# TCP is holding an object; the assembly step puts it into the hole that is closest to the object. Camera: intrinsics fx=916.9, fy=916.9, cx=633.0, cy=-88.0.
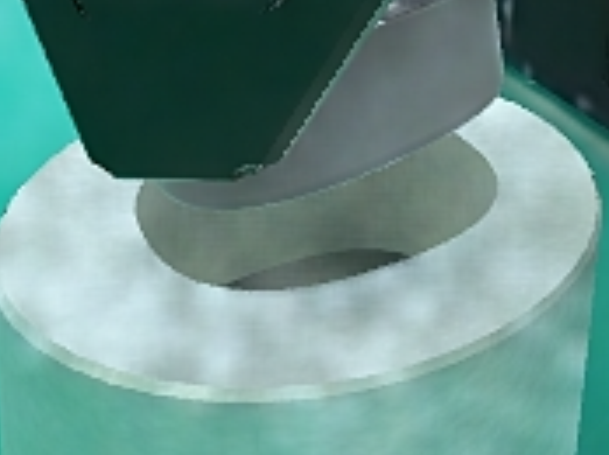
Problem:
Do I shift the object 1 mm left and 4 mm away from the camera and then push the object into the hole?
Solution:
Not yet. Tilt the object's rear end 14° right and 7° towards the camera, pivoting on its lower end. Then make that move, and slide it straight in.
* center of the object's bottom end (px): (338, 126)
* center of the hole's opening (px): (326, 184)
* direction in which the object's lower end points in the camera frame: [0.17, 0.97, 0.19]
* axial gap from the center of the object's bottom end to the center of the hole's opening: 7 mm
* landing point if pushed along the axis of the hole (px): (335, 209)
